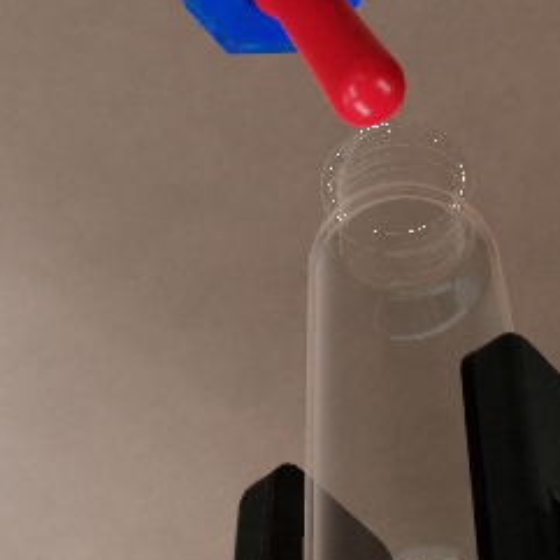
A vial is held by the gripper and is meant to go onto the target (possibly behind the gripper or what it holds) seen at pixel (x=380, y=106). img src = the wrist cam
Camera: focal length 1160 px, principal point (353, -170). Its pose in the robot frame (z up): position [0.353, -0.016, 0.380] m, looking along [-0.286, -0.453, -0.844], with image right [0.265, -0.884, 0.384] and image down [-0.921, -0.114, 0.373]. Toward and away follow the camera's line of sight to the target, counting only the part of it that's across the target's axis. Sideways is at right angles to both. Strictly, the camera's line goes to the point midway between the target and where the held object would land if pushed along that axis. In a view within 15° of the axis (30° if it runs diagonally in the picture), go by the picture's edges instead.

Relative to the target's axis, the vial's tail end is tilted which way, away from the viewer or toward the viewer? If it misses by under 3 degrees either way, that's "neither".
toward
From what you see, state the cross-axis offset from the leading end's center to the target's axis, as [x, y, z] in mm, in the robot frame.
[8.5, 2.1, 0.0]
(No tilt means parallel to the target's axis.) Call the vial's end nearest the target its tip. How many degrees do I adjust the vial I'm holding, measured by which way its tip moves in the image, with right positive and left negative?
-17.6°
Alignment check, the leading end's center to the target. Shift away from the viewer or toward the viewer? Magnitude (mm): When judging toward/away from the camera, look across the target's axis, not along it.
toward, 7.6 mm
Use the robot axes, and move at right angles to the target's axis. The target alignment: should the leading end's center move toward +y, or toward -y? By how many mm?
+y, 2.1 mm
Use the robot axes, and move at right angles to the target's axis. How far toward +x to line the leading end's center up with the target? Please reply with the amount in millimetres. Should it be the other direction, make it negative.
+8.5
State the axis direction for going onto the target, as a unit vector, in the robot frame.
[0.00, 0.00, -1.00]
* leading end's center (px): (396, 179)
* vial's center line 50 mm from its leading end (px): (421, 461)
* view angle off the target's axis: 43.4 degrees
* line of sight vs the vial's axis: 38.5 degrees
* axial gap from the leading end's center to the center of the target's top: 7.3 mm
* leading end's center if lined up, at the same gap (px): (399, 133)
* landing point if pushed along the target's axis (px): (377, 151)
